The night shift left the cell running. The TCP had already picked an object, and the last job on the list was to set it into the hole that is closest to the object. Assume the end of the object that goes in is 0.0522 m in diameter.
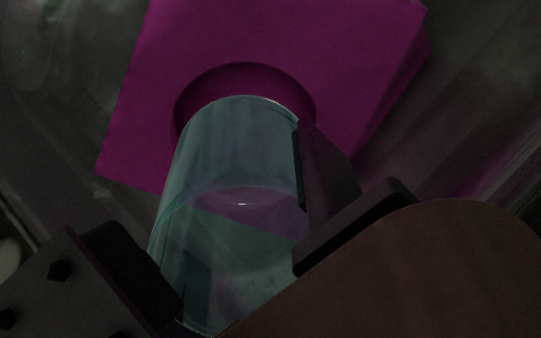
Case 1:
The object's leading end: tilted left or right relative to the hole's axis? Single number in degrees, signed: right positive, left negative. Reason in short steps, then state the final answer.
Leading end at (244, 153)
50 mm back along its center line: (245, 227)
If it were straight, that would be at (243, 227)
The difference has a component of 1.7 px right
At about 3.19 px/mm, that's 1.7 / 3.19 = 0.5 mm
Its back end leans asin(0.5 / 50) = 1° that way, so its leading end points left
=> -1
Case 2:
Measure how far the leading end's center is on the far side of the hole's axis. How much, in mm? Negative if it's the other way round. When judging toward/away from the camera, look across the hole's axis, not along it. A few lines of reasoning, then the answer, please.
Leading end at (244, 153), hole at (245, 133)
Gap along the axis ≈ 6.6 mm
Pushed straight in, it lands at (244, 145)
Its miss has a component of 12.8 px to the far side
Scale that way ≈ 2.3 px/mm
Offset = 12.8 / 2.3 = 5.6 mm
=> 5.6
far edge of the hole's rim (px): (244, 197)
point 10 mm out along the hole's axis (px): (244, 144)
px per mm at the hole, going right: 2.6
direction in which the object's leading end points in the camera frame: [-0.04, -0.49, 0.87]
